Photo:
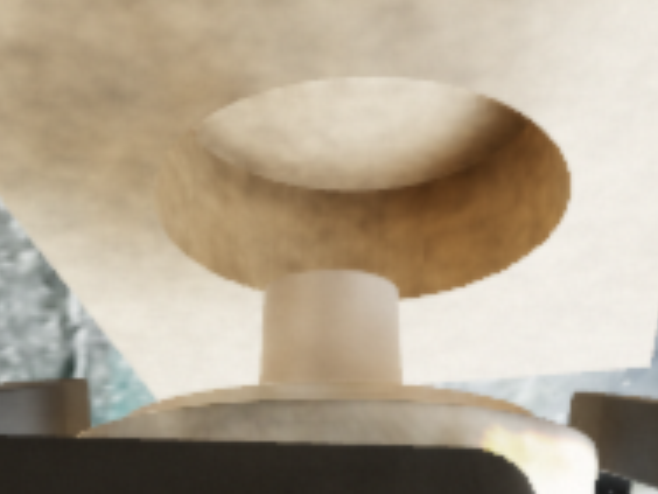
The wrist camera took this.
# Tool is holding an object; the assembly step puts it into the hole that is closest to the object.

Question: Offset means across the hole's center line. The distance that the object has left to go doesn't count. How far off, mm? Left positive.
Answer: 5 mm
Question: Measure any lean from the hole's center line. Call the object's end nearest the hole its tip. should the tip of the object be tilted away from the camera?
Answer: yes
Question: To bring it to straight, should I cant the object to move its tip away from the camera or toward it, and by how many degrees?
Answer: Tip away from the camera, 9°
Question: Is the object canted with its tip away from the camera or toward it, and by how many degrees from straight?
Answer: Tip toward the camera, 9°
